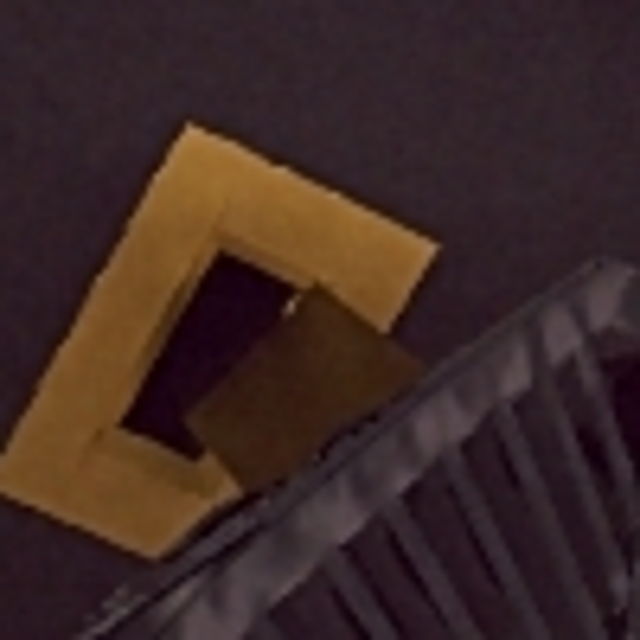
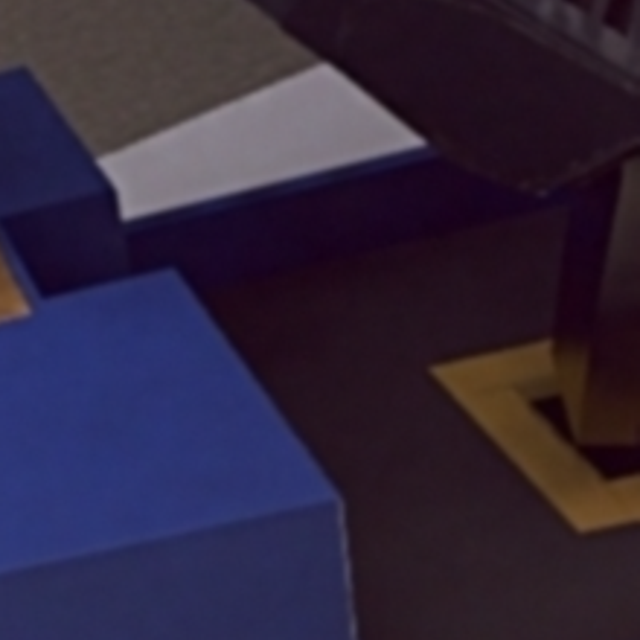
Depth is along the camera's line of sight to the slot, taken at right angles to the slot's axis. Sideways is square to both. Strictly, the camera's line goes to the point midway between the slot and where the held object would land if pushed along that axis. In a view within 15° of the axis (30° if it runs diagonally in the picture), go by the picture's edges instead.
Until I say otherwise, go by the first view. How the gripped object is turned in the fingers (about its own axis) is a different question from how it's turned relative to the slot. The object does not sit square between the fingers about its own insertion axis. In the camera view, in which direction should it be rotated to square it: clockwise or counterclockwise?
Counterclockwise
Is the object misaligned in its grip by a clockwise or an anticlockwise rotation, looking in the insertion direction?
Clockwise
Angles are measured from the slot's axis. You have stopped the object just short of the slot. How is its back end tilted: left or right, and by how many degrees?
Right, 7°
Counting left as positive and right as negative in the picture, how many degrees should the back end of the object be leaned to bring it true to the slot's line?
7°
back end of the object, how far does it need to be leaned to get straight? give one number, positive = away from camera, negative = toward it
+5°
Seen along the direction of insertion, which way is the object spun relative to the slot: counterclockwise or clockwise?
It's spun clockwise.
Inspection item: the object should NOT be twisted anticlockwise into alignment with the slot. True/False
False
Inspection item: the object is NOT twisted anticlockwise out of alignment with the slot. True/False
True
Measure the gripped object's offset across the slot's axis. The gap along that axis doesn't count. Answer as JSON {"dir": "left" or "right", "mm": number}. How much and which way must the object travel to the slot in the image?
{"dir": "left", "mm": 3.2}
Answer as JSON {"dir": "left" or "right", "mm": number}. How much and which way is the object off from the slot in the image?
{"dir": "right", "mm": 3.2}
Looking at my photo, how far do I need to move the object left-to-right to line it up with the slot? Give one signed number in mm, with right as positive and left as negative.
-3.2 mm
